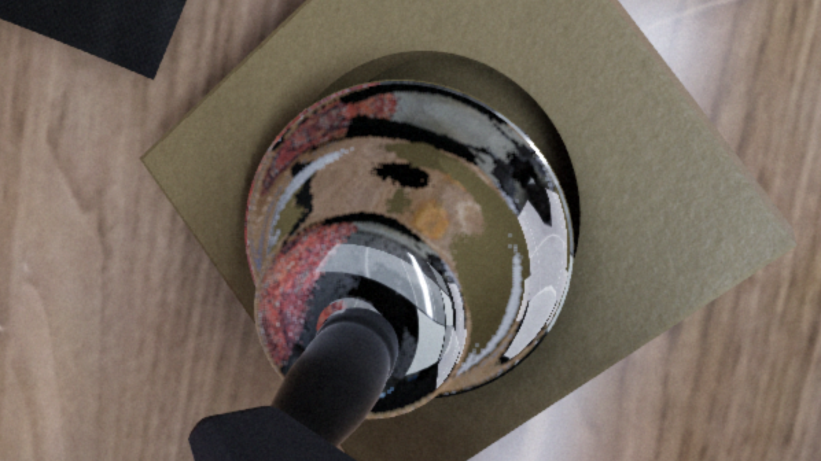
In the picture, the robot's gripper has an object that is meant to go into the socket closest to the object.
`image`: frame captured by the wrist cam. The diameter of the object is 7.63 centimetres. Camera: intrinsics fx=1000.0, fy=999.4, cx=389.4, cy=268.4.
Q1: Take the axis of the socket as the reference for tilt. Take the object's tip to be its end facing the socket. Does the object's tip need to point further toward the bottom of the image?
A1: Yes
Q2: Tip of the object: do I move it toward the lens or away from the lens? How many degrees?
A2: Toward the lens, 4°
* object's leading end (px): (405, 245)
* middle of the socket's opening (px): (419, 214)
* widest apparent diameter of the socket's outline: 321 px
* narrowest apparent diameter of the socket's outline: 301 px
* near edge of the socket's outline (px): (571, 161)
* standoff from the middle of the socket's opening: 16.0 mm
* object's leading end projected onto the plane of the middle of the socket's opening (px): (427, 236)
